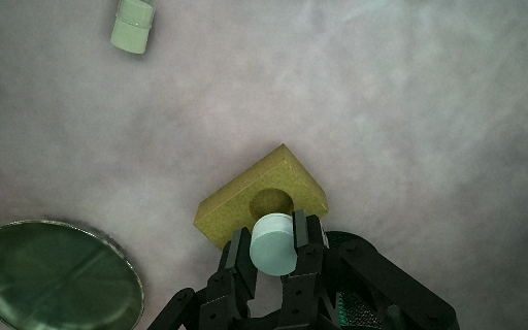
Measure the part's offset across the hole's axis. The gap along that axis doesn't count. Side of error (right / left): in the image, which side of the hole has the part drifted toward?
Right
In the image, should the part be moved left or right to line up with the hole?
Left
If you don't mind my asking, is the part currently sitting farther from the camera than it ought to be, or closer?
closer
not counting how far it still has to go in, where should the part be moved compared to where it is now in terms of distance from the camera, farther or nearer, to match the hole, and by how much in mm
farther, 3.2 mm
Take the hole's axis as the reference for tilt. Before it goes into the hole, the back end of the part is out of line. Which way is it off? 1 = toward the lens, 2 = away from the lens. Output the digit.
1
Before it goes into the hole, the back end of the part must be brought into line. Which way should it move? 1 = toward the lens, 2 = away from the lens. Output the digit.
2
